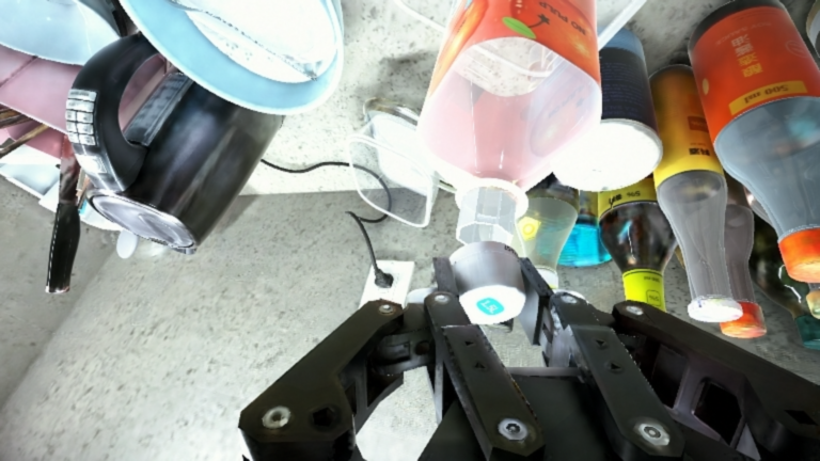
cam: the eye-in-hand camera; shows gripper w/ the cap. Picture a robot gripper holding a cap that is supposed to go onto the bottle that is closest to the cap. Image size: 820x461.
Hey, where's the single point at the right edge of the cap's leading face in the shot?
(518, 262)

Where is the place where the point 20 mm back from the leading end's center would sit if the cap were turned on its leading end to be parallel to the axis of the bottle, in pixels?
(476, 306)

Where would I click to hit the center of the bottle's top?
(483, 237)

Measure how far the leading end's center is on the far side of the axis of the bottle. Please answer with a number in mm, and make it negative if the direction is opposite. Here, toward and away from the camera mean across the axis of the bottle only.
7.6

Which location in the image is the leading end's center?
(482, 263)

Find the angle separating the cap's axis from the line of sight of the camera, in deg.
52°

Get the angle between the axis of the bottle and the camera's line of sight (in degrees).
59°

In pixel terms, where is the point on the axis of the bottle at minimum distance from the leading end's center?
(480, 255)

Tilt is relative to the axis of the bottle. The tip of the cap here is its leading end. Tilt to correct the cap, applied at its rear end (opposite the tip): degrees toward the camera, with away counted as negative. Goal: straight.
-12°

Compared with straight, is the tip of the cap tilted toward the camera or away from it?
The tip is tilted 12° away from the camera.
